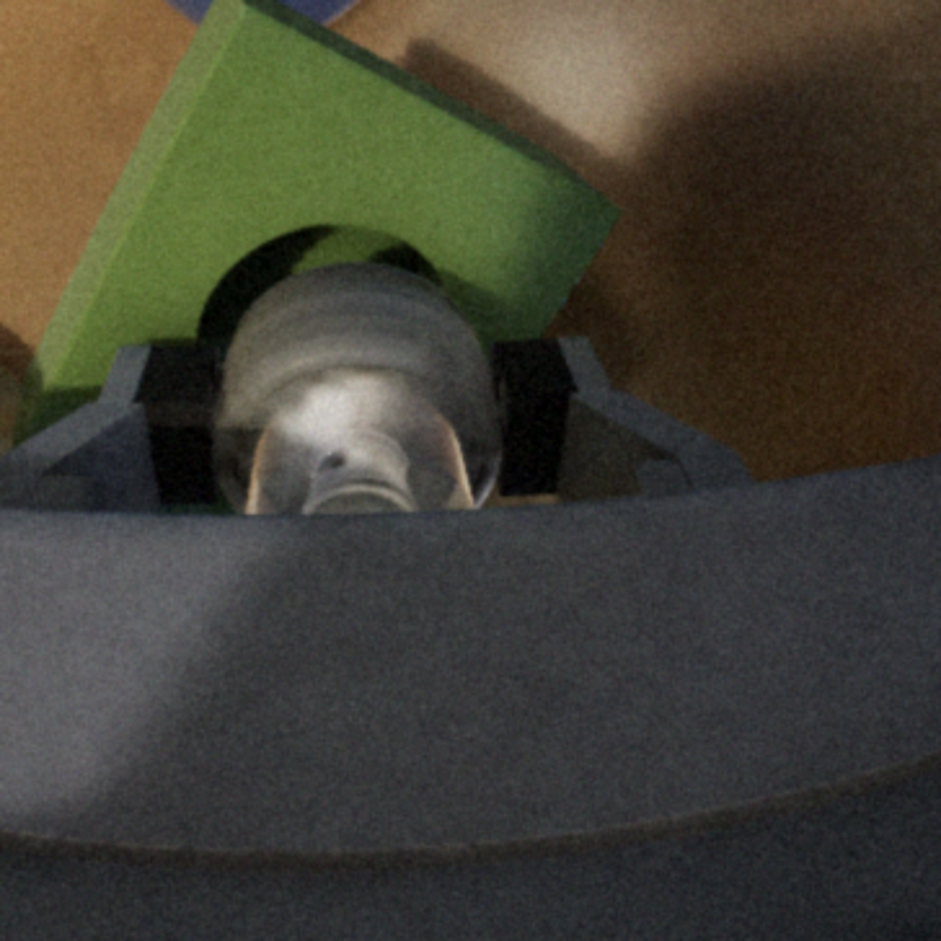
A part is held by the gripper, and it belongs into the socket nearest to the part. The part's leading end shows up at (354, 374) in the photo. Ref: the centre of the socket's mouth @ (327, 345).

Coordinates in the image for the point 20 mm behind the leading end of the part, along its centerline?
(357, 452)

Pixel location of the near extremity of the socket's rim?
(284, 233)

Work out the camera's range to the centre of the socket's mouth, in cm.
14.7 cm

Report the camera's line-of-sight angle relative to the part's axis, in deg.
33

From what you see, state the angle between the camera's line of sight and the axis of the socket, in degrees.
33

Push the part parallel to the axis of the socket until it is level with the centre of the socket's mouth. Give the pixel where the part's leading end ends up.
(347, 355)

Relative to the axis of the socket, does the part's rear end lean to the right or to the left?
Left

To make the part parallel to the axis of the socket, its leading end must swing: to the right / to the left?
Left

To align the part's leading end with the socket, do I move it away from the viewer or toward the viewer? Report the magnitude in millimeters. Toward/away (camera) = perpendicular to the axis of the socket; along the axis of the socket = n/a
3 mm toward

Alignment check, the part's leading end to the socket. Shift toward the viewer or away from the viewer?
Toward

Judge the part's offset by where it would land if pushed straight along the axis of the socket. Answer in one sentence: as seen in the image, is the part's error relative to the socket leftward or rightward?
Its error is rightward.

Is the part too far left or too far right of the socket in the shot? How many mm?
Right, 2 mm

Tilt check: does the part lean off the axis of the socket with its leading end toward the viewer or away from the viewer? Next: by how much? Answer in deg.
4° away
